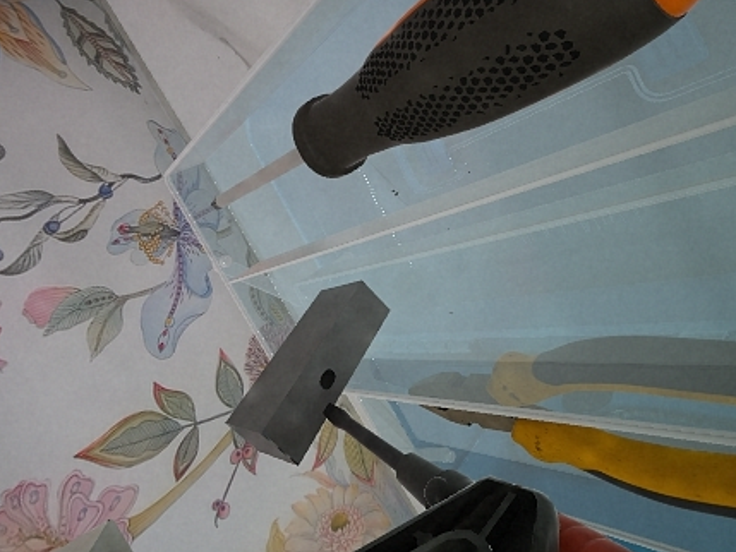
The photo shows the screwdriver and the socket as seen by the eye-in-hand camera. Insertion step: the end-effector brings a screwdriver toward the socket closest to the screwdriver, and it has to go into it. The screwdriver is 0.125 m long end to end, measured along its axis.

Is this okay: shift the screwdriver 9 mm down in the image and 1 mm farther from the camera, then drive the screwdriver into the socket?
No. That move goes the wrong way. Tilt the screwdriver's rear end 12° up in the image and 6° farther from the camera, pivoting on its leading end. Shift the screwdriver 9 mm up in the image and 1 mm farther from the camera. Then push it straight in.
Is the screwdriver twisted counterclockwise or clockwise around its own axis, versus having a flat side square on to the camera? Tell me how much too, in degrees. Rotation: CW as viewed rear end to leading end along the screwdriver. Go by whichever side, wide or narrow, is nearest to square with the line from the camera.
Can't tell exactly from this view: somewhere between 21° clockwise and 8° counterclockwise. A closer look or another angle would help.
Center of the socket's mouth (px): (327, 379)
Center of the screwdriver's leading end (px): (326, 408)
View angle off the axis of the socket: 32°
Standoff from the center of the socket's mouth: 2 mm
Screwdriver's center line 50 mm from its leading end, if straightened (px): (432, 423)
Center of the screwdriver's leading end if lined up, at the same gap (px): (330, 379)
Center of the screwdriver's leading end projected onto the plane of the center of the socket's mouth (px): (323, 407)
